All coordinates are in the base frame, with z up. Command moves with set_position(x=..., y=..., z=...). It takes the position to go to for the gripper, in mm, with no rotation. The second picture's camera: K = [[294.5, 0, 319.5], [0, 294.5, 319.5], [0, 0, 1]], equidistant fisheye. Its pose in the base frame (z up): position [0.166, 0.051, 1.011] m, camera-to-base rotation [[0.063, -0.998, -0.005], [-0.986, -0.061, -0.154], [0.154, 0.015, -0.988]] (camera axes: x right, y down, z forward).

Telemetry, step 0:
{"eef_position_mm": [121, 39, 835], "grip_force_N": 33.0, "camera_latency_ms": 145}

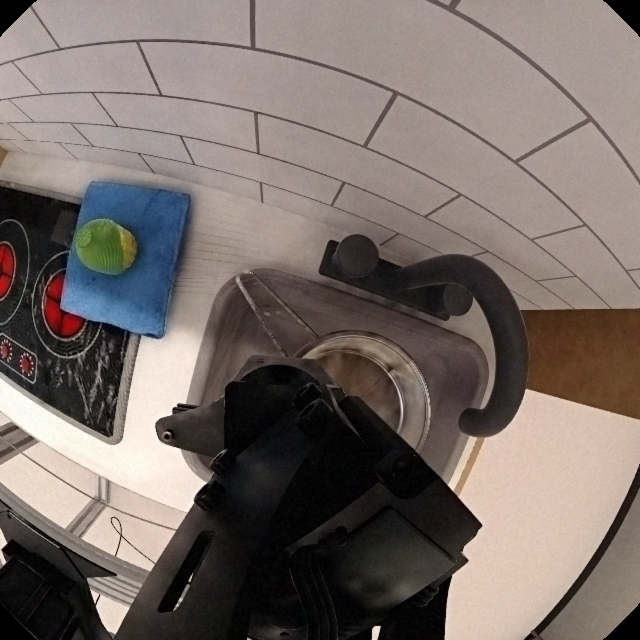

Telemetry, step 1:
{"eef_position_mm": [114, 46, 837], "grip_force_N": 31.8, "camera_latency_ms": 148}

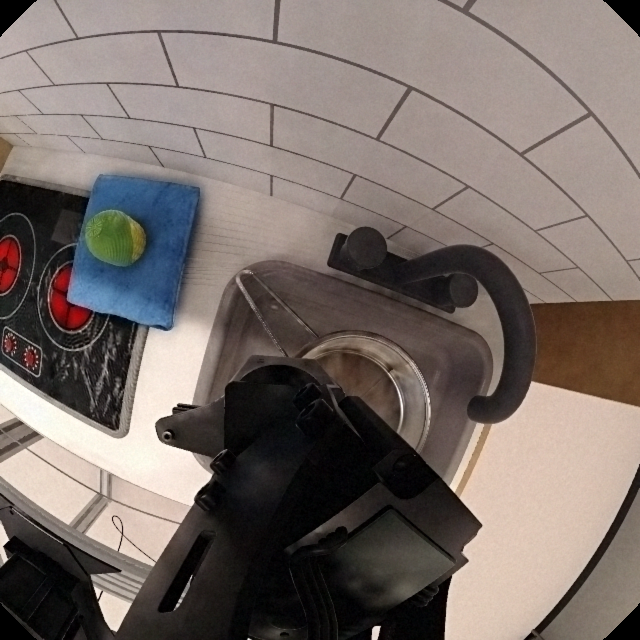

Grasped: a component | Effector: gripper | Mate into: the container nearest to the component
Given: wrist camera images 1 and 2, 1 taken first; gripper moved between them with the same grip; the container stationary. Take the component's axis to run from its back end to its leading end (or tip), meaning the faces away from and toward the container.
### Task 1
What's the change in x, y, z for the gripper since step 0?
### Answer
[-7, 7, 2]
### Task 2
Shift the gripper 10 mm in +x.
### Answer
set_position(x=124, y=46, z=837)
